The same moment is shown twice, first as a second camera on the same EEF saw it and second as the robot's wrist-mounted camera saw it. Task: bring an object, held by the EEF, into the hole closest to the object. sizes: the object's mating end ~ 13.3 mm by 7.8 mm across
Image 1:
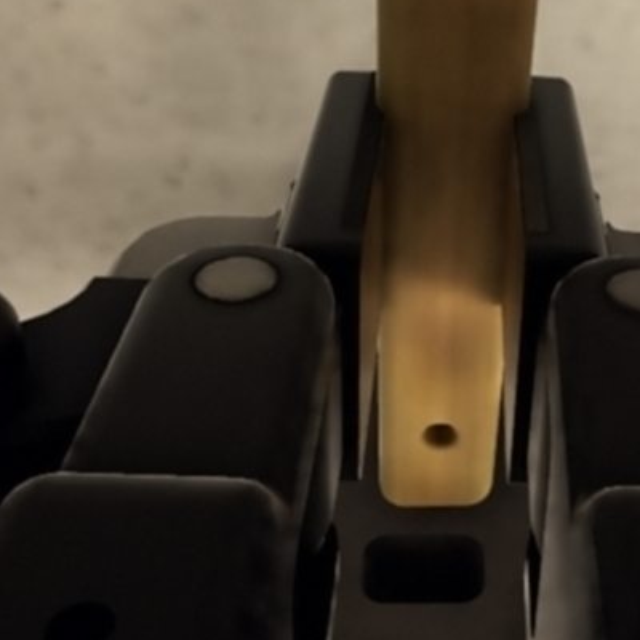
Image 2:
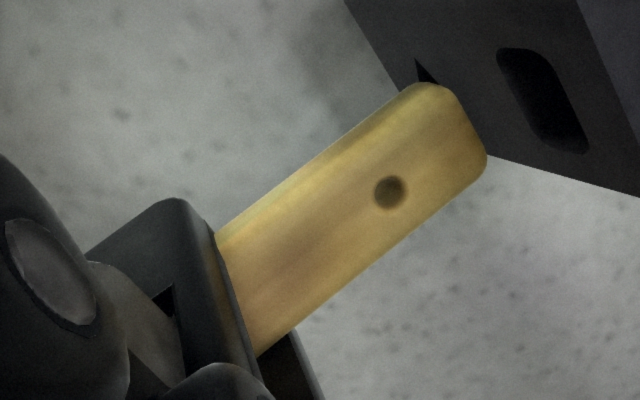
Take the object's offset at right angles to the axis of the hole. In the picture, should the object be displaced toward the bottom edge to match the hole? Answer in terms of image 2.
Yes
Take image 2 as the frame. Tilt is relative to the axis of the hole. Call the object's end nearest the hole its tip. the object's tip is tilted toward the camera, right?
yes
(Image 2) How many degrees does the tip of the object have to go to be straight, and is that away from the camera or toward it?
4.3°, away from the camera
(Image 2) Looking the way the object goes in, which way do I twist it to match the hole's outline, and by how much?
Clockwise, 2.2°
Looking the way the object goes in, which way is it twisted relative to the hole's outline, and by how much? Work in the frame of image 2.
Counterclockwise, 2.2°
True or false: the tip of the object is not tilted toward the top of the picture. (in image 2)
True
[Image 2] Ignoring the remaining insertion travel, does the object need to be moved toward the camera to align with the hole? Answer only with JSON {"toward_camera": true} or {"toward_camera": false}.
{"toward_camera": true}
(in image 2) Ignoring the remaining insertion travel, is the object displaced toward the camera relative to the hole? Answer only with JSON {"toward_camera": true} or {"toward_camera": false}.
{"toward_camera": false}
